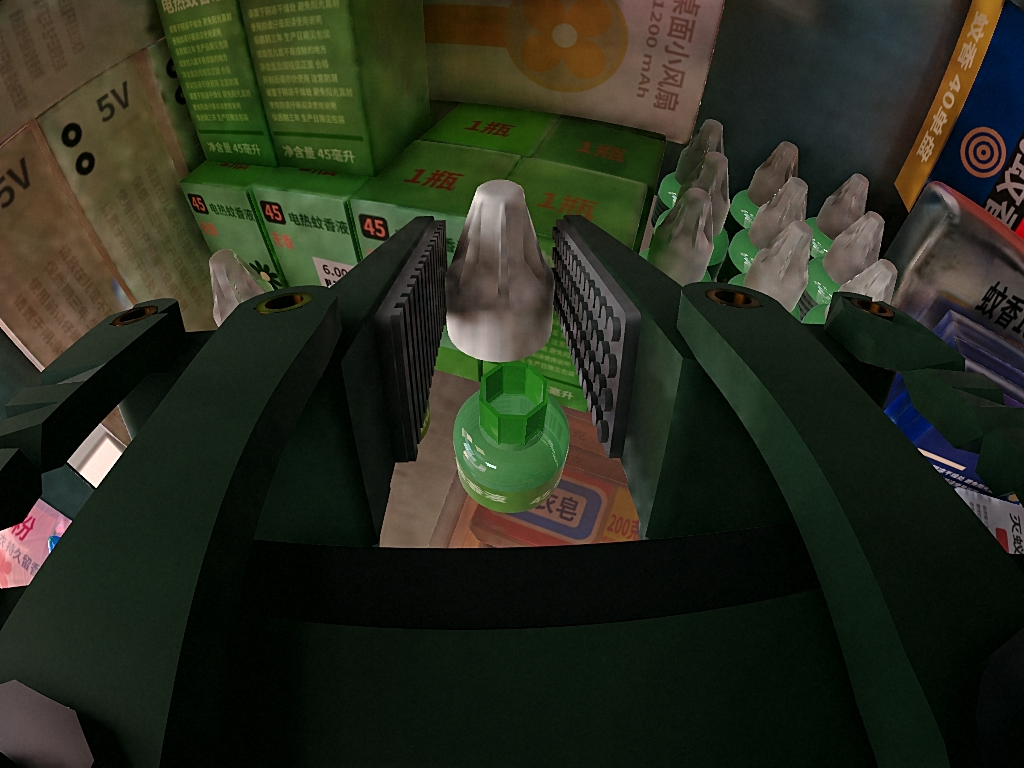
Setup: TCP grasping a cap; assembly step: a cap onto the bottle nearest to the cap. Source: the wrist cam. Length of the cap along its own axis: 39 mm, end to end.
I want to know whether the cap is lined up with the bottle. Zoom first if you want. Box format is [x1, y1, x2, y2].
[310, 150, 630, 470]
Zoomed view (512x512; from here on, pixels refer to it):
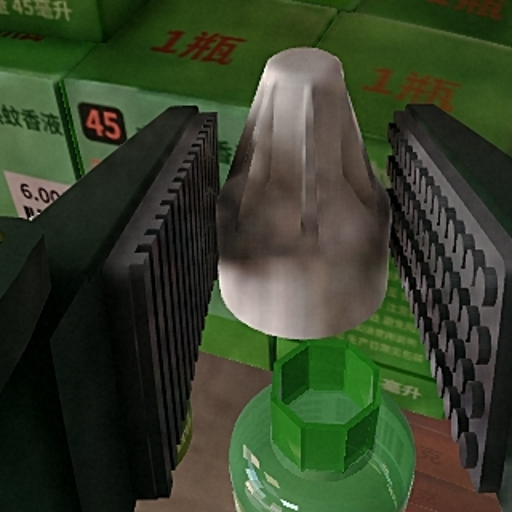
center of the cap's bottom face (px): [303, 280]
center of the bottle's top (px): [326, 383]
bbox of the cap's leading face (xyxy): [219, 228, 386, 340]
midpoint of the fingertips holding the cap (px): [302, 180]
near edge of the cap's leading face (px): [300, 340]
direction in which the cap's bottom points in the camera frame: [-0.02, 0.66, 0.75]
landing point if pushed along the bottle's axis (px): [302, 371]
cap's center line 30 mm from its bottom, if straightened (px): [304, 132]
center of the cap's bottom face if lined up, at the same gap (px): [330, 292]
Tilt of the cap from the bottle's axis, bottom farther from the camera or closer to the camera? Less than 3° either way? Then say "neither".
closer
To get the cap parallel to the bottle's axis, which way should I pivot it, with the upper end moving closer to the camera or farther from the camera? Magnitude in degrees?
closer, 6°
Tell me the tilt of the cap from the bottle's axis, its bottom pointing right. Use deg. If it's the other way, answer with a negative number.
1
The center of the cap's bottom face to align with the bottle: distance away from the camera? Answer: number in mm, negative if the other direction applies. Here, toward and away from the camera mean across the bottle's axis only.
-2.5
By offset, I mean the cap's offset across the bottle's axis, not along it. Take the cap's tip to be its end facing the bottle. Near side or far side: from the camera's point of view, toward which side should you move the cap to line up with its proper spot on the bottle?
Near side
